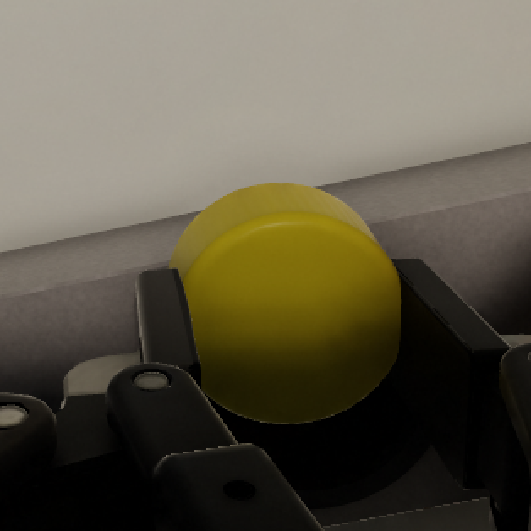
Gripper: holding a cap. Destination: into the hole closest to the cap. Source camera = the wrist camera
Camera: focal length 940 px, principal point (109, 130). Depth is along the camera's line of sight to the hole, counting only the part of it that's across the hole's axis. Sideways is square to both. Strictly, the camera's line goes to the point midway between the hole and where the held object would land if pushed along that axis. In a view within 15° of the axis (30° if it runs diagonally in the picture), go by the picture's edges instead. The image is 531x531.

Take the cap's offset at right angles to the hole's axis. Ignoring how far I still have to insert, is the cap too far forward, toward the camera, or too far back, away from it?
It's too far forward.
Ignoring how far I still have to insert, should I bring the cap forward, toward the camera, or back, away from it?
I should bring it back.
